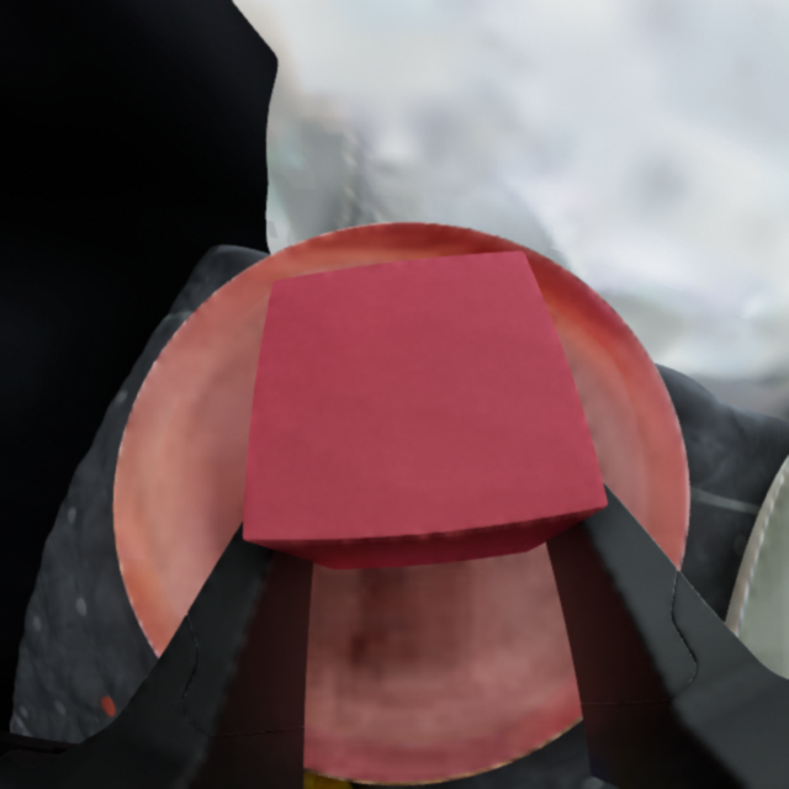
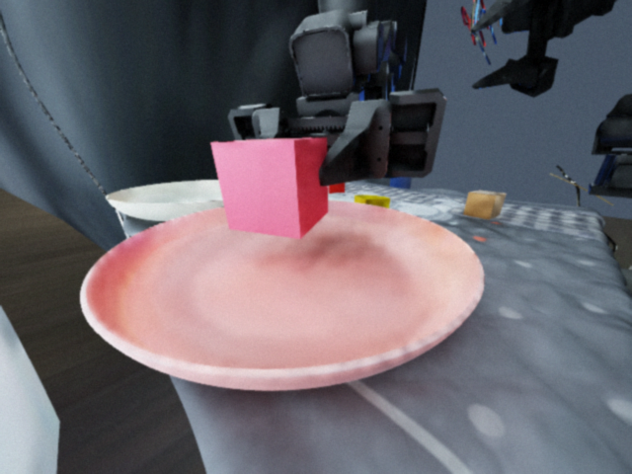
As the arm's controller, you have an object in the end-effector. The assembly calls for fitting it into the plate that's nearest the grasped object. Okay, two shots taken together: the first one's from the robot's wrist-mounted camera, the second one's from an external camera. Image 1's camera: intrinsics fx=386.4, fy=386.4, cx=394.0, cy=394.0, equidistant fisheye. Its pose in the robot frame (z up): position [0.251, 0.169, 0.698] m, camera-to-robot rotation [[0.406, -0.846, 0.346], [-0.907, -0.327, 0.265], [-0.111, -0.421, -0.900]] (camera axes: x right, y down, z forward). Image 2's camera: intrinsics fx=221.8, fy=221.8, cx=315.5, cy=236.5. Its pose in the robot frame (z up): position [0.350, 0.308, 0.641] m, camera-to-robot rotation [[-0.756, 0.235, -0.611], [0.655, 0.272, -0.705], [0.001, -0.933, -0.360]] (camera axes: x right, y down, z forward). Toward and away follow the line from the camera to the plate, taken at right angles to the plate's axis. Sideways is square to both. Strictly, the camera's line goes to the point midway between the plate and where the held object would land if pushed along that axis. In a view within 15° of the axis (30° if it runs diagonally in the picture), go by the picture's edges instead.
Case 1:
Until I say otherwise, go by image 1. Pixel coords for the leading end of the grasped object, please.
(422, 472)

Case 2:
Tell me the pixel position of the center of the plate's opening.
(373, 455)

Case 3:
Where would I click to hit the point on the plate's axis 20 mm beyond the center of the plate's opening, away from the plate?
(359, 432)

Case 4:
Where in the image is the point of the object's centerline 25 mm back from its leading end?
(417, 436)

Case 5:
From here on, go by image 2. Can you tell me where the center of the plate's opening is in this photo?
(296, 230)

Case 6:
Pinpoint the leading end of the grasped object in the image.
(282, 220)

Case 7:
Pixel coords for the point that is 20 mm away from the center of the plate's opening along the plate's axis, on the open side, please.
(295, 199)

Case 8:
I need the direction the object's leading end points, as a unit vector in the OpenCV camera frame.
[0.03, 0.91, 0.42]

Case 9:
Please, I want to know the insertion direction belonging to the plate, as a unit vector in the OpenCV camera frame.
[0.00, 0.93, 0.36]

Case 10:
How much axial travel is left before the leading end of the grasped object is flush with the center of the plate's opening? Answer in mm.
3.5 mm

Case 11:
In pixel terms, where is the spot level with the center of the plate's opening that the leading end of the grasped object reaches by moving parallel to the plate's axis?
(282, 225)

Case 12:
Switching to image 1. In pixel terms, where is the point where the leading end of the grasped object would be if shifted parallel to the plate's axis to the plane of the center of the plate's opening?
(423, 475)

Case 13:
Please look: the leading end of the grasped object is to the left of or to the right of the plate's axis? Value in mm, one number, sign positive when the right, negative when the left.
10.8

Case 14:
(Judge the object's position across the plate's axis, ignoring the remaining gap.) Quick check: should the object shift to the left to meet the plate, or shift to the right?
It should shift to the left.

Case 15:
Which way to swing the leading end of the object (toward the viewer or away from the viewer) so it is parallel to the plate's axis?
Away

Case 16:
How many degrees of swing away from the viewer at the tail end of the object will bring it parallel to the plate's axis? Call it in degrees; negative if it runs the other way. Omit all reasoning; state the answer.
-4

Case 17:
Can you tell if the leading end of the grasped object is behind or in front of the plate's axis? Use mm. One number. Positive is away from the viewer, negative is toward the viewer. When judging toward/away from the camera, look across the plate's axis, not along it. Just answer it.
-10.8

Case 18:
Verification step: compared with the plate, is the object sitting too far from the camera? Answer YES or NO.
NO
